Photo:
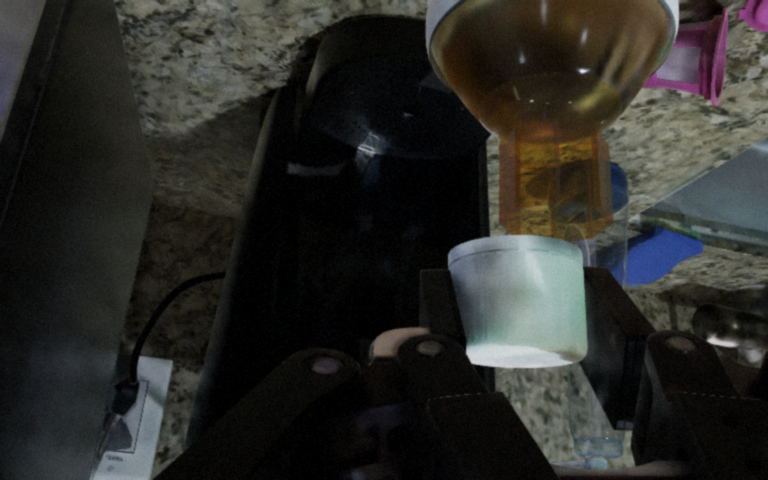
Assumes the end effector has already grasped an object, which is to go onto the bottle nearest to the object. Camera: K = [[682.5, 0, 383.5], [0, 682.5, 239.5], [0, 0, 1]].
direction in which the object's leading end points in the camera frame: [0.05, -0.94, 0.33]
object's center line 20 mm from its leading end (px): (514, 338)
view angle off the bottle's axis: 67 degrees
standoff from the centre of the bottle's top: 8.2 mm
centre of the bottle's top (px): (555, 223)
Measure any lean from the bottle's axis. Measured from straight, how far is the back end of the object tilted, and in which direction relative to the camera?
3°, away from the camera
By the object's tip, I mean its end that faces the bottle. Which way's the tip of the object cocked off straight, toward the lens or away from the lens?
Toward
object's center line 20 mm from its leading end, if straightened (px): (513, 337)
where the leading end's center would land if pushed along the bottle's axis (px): (513, 224)
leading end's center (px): (513, 255)
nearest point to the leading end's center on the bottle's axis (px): (556, 255)
